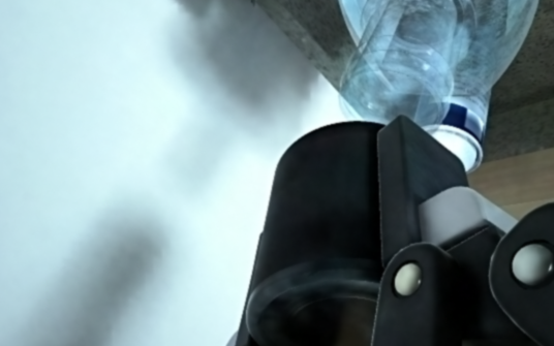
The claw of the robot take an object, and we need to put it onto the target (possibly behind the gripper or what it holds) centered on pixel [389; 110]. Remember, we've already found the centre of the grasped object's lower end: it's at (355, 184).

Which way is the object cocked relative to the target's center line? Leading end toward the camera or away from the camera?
Away
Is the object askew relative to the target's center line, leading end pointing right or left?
Left
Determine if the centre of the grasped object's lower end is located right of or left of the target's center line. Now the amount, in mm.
Left, 2.5 mm
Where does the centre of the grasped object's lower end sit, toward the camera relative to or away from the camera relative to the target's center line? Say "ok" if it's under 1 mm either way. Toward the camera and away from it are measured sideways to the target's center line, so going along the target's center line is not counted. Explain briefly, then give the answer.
Leading end at (355, 184), target at (389, 110)
Gap along the axis ≈ 35.4 mm
Pushed straight on, it lands at (386, 93)
Its miss has a component of 15.4 px toward the camera
Scale that way ≈ 2.25 px/mm
Offset = 15.4 / 2.25 = 6.8 mm
Final answer: Toward
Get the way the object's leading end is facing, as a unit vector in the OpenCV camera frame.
[0.06, -0.67, 0.74]
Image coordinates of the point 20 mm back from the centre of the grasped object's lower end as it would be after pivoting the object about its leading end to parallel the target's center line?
(332, 251)
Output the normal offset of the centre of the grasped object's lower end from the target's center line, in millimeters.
7.3 mm
